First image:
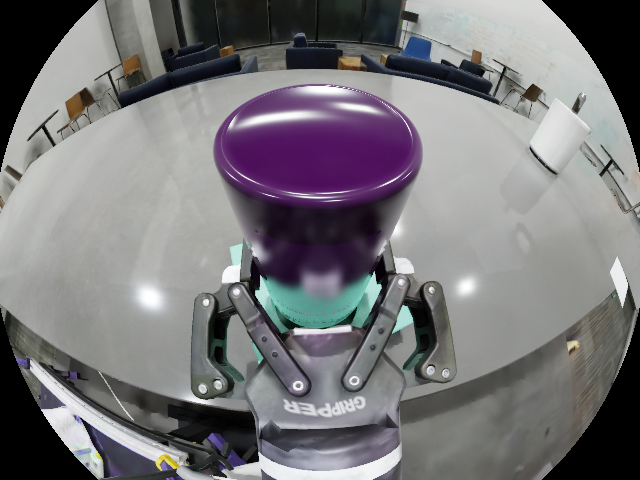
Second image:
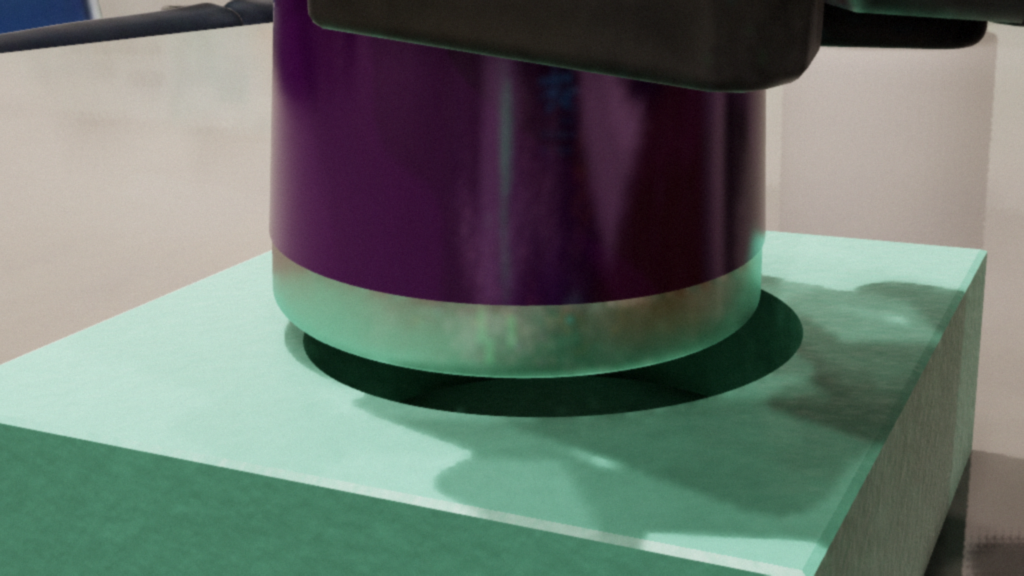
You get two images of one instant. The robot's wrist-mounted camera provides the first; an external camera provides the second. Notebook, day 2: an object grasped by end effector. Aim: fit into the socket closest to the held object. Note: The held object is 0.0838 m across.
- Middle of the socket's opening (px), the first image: (316, 292)
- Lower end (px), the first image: (316, 282)
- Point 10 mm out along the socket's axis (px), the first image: (316, 288)
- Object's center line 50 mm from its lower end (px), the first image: (316, 260)
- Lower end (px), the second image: (516, 286)
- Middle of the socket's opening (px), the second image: (551, 323)
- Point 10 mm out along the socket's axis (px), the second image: (550, 266)
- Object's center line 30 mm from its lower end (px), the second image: (518, 116)
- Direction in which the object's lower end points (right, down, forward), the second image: [-0.01, 0.94, 0.33]
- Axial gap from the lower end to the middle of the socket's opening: 5.1 mm
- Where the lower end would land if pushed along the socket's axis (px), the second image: (517, 314)
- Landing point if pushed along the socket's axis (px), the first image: (316, 284)
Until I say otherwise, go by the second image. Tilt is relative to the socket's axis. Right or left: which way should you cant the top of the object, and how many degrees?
Left, 2.1 degrees
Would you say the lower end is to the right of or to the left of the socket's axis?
Left
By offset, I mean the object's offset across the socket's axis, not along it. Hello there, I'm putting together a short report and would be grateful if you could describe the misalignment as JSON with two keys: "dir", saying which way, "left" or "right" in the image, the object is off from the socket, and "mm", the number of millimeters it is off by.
{"dir": "left", "mm": 5.9}
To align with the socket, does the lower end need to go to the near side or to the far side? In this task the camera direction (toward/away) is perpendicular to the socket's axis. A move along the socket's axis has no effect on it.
Near side
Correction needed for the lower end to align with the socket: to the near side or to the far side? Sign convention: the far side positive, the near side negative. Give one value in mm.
-5.3
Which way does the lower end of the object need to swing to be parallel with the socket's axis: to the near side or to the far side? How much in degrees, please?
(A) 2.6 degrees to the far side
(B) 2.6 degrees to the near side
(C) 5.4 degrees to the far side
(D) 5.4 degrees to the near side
B
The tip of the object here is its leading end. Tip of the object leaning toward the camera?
No
